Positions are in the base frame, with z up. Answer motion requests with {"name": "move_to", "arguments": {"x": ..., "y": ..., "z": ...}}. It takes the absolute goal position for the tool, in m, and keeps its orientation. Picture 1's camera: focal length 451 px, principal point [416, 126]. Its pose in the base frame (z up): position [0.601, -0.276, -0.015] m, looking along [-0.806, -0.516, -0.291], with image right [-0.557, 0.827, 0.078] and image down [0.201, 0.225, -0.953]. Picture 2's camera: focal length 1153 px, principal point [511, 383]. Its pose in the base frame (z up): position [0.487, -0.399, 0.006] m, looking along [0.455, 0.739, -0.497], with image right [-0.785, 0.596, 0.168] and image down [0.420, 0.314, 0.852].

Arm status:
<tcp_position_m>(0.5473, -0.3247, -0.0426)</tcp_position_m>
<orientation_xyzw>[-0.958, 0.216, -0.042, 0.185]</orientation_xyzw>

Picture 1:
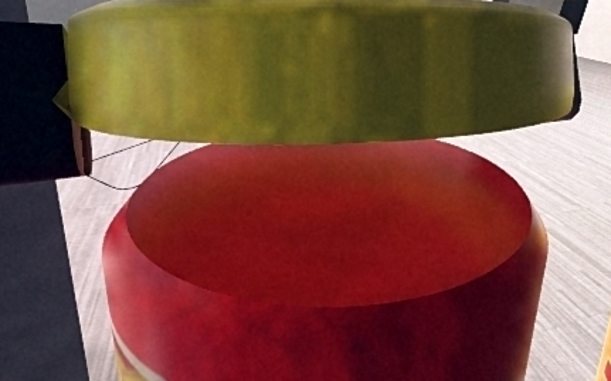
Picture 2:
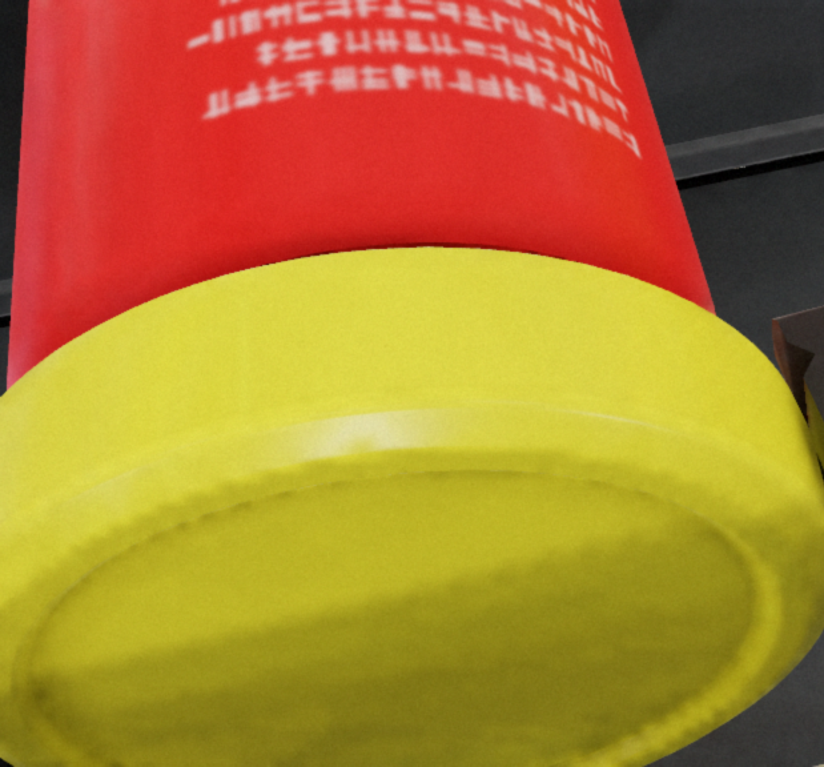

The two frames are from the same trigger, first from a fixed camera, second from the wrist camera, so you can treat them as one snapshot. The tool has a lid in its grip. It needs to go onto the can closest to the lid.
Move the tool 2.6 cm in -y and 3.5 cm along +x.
{"name": "move_to", "arguments": {"x": 0.5823, "y": -0.3507, "z": -0.0426}}

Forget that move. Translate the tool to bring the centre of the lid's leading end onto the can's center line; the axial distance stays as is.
{"name": "move_to", "arguments": {"x": 0.5502, "y": -0.3214, "z": -0.0426}}
